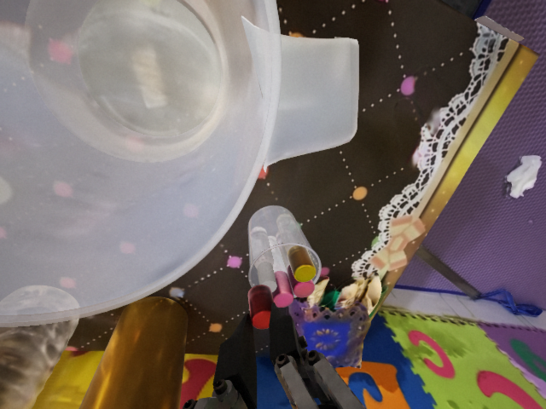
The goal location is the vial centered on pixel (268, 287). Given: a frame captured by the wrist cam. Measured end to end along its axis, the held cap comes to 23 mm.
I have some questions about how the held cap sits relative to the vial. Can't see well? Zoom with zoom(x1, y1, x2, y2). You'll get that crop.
zoom(210, 250, 310, 350)
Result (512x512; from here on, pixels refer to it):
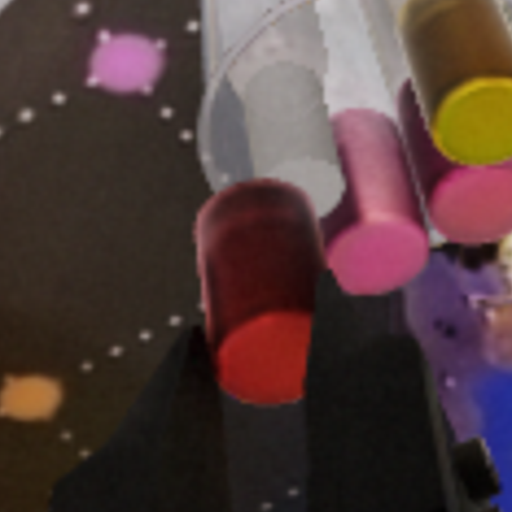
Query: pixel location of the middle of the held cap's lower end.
(256, 222)
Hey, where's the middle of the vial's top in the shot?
(301, 191)
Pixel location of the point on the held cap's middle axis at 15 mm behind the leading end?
(271, 309)
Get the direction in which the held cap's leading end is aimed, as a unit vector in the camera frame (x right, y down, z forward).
[-0.17, -0.46, 0.87]
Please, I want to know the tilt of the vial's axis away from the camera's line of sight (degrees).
45.7
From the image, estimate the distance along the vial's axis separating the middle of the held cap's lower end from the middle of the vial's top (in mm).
6
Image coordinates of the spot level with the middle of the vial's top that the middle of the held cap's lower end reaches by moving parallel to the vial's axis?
(250, 189)
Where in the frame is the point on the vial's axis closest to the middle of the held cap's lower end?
(308, 224)
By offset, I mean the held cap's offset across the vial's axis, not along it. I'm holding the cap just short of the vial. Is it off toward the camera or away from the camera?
It's off toward the camera.
